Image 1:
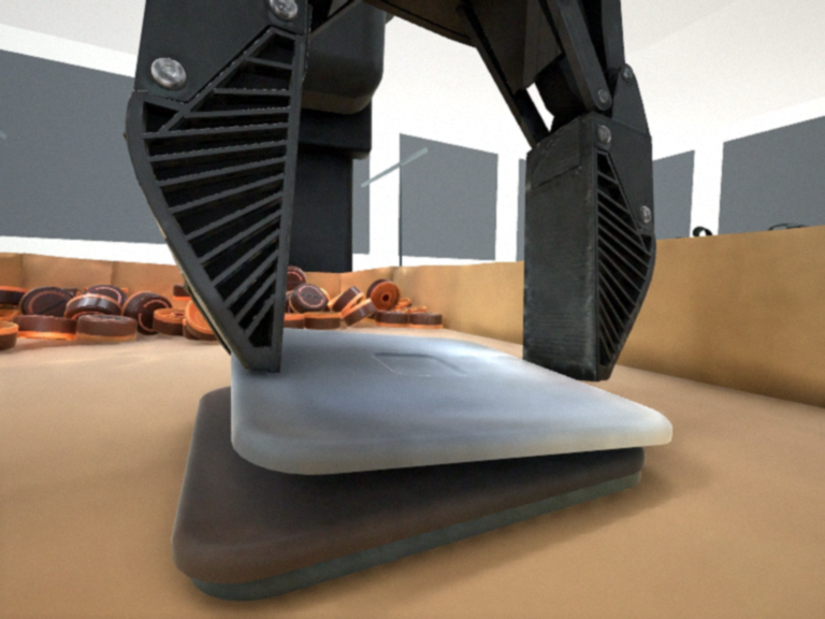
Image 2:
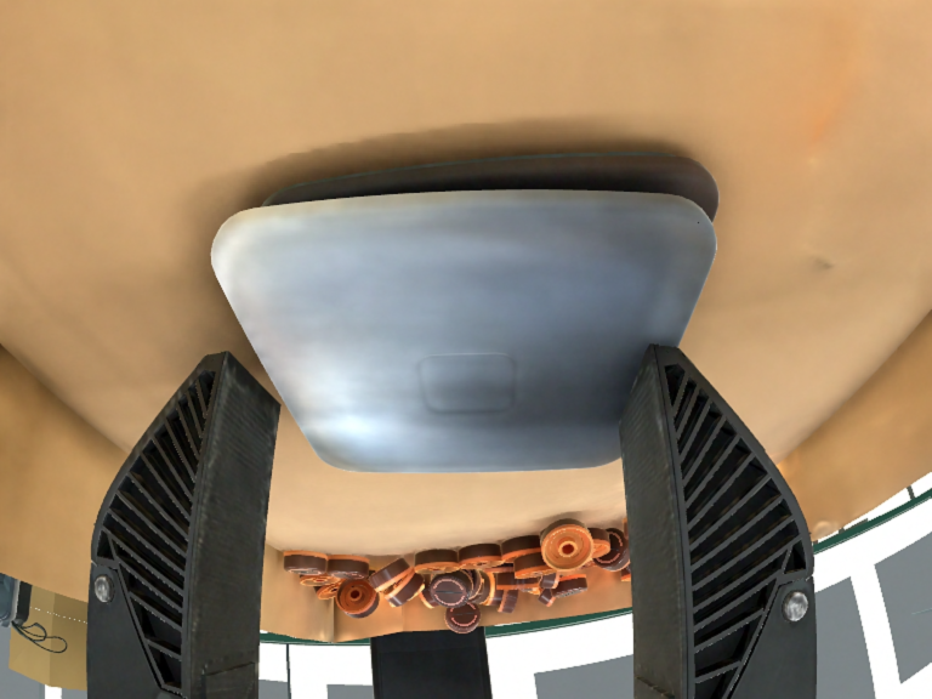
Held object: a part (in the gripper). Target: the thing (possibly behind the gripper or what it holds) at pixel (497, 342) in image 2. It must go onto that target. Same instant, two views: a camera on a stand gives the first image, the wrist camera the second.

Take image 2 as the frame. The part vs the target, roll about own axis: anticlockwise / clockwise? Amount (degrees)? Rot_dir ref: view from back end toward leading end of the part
0°
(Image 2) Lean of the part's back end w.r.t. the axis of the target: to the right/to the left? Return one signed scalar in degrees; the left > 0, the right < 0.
5
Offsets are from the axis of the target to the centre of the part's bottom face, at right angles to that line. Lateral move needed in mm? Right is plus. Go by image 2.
6.3 mm
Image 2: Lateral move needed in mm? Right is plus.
6.3 mm
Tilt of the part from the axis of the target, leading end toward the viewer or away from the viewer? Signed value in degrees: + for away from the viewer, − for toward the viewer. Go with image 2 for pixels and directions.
5
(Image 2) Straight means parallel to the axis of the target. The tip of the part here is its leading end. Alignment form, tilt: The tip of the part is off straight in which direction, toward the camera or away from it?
The tip is off straight by 5° away from the camera.
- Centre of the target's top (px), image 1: (387, 408)
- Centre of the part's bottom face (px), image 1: (416, 377)
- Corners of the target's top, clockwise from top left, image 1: (203, 383), (451, 364), (671, 446), (158, 568)
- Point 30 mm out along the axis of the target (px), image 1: (389, 268)
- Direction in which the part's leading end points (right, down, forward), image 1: [-0.13, 0.99, 0.09]
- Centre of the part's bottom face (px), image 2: (467, 372)
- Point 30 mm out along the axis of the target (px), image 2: (522, 494)
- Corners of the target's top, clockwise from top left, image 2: (234, 209), (738, 173), (630, 412), (351, 443)
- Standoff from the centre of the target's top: 6.3 mm
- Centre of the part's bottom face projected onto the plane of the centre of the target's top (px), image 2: (464, 344)
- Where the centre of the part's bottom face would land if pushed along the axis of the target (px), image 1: (415, 405)
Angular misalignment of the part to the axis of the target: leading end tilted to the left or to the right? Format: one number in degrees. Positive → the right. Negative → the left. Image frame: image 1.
-7
